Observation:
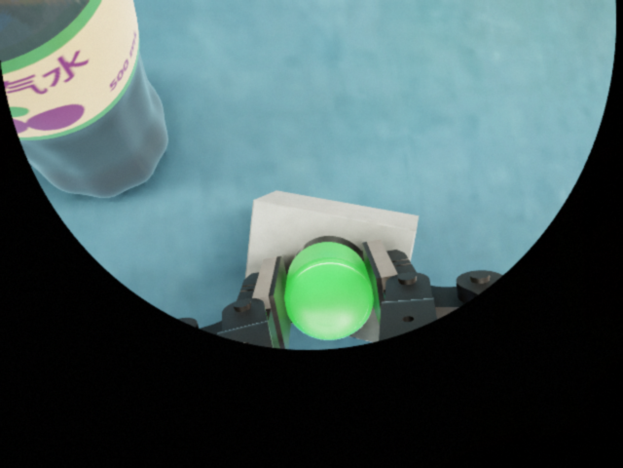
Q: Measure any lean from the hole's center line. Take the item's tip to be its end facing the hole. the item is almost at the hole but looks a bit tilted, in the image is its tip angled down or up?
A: its tip is angled up.
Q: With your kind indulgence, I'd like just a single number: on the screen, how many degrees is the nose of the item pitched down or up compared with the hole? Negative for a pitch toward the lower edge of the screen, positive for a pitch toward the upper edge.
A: +4°
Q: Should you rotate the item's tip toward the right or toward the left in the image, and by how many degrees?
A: Toward the right, 14°
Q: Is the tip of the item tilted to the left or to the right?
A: The tip is tilted to the left.
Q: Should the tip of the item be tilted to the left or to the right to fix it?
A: The tip should be tilted to the right.
